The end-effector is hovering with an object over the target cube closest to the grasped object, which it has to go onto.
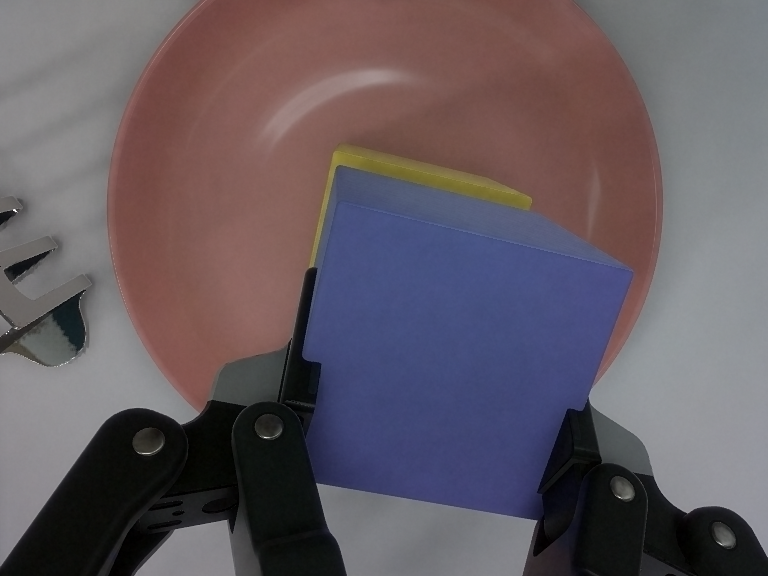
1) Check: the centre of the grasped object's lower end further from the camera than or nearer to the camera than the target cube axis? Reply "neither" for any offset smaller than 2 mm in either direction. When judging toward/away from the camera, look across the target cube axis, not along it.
further

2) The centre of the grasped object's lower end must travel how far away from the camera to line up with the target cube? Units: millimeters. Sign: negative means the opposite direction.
-2.9
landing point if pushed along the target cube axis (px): (412, 283)
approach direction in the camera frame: [-0.05, -0.26, 0.96]
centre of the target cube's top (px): (410, 274)
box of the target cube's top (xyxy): [291, 149, 534, 385]

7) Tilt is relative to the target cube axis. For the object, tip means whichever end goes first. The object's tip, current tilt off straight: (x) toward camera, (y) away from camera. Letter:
x
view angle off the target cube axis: 14.8°
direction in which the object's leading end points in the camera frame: [-0.07, -0.30, 0.95]

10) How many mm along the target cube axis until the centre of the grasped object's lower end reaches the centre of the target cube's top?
Hard to tell when looking along the axis: roughly 0 to 8 mm. A look from the side would settle it.
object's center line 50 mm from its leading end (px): (442, 357)
